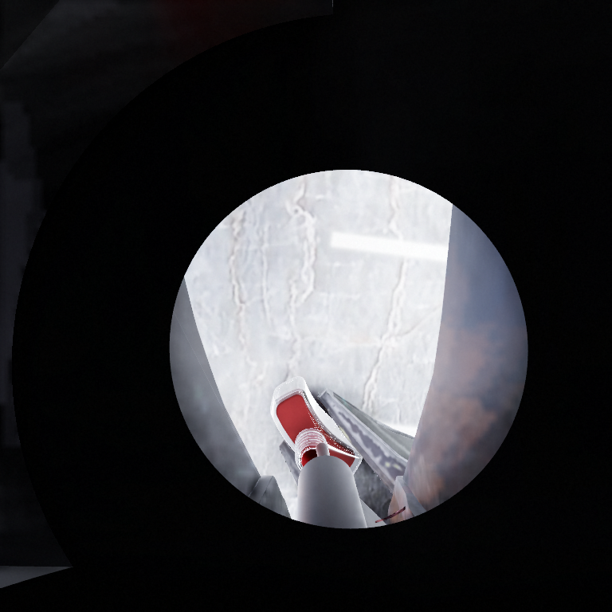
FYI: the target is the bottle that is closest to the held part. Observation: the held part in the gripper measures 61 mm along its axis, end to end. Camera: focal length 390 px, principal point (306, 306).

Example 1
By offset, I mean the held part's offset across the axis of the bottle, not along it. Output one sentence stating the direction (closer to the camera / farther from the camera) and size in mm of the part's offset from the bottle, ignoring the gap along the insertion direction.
The part is 4.9 mm closer to the camera.
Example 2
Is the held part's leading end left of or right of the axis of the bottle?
right
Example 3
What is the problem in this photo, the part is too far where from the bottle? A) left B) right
B
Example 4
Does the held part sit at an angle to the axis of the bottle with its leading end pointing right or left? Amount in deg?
left, 0.3°
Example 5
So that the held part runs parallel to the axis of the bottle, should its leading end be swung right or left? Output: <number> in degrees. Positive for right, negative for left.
0.3
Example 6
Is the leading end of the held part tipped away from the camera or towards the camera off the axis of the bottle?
away
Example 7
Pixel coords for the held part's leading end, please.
(321, 446)
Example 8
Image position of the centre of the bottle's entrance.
(312, 460)
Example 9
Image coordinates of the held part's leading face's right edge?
(327, 446)
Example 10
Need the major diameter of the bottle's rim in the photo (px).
22 px
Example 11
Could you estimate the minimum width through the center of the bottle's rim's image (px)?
21 px
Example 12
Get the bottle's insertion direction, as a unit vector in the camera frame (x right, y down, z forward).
[0.00, -0.05, 1.00]
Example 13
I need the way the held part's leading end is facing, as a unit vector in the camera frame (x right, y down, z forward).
[0.00, -0.02, 1.00]
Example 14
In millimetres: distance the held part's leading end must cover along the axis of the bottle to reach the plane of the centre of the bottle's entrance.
1.2 mm
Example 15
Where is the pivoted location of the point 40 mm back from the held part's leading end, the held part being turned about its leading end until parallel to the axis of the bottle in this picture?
(328, 519)
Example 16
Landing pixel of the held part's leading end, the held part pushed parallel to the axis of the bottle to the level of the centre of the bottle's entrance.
(321, 445)
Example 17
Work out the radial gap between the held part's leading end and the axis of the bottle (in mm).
5.9 mm
